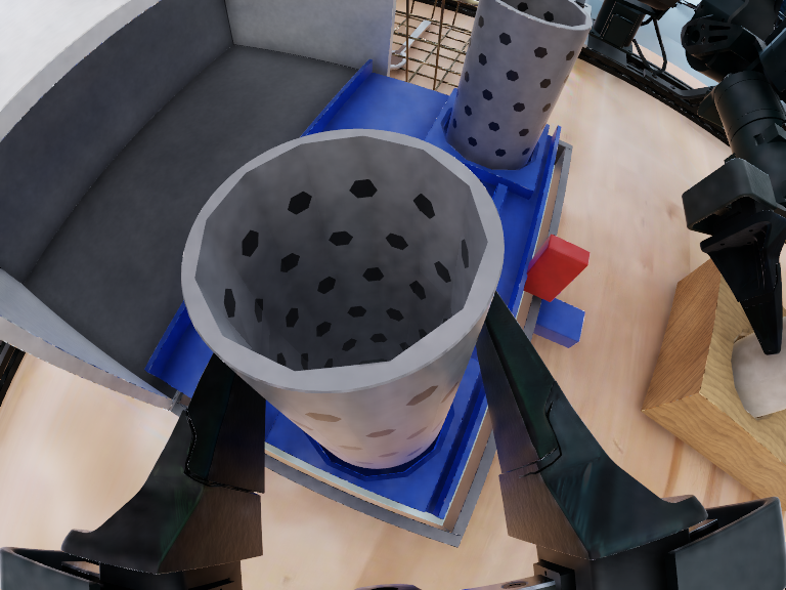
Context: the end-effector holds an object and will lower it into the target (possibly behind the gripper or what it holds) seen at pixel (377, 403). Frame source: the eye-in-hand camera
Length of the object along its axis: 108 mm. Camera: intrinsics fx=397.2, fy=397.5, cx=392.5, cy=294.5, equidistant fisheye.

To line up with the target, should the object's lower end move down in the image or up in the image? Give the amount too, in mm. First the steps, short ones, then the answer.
Lower end at (377, 399), target at (377, 403)
Gap along the axis ≈ 7.0 mm
Pushed straight in, it lands at (376, 401)
Its miss has a component of 1.9 px up in the image
Scale that way ≈ 2.28 px/mm
Offset = 1.9 / 2.28 = 0.8 mm
=> Down, 0.8 mm
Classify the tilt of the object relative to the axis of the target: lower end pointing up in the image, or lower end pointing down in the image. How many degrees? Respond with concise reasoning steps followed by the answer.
Lower end at (377, 399)
50 mm back along its center line: (365, 354)
If it were straight, that would be at (383, 372)
The difference has a component of 18.3 px up in the image
At about 3.28 px/mm, that's 18.3 / 3.28 = 5.6 mm
Its rear end leans asin(5.6 / 50) = 6° that way, so its lower end points down in the image
=> Down, 6 degrees
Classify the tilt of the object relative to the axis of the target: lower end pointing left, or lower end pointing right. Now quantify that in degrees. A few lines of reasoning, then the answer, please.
Lower end at (377, 399)
50 mm back along its center line: (365, 354)
If it were straight, that would be at (383, 372)
The difference has a component of 18.3 px left
At about 3.39 px/mm, that's 18.3 / 3.39 = 5.4 mm
Its rear end leans asin(5.4 / 50) = 6° that way, so its lower end points right
=> Right, 6 degrees
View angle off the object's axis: 16 degrees
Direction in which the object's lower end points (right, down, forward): [0.03, 0.51, 0.86]
